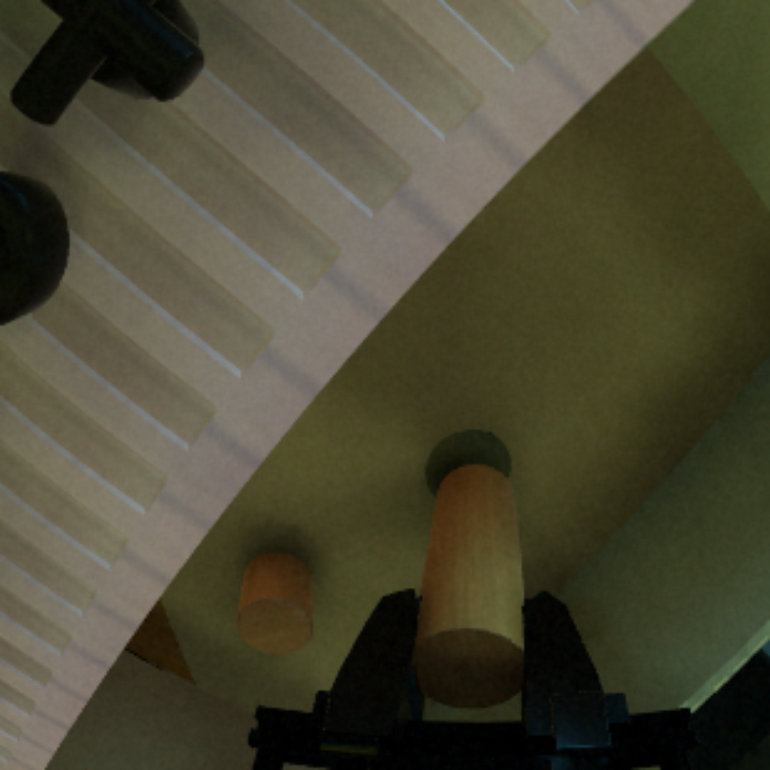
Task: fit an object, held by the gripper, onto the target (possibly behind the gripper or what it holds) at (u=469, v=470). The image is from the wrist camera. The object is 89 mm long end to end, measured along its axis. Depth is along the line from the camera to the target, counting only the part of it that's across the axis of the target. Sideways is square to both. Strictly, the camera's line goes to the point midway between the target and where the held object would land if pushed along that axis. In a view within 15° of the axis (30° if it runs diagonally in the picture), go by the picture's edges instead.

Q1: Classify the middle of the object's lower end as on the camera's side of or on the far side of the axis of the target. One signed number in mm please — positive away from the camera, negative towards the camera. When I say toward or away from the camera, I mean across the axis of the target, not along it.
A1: 6.0

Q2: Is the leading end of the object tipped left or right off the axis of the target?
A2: Right

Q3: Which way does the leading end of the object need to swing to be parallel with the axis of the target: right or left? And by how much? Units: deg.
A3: 13° left

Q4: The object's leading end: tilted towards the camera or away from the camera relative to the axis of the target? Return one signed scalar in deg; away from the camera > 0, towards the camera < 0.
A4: 7

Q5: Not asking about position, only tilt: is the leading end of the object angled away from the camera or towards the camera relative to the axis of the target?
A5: Away
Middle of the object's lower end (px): [475, 499]
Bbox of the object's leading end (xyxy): [436, 464, 514, 532]
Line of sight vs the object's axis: 29°
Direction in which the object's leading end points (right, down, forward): [0.00, -0.29, 0.96]
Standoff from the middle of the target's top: 10.8 mm
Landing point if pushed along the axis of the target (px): [469, 485]
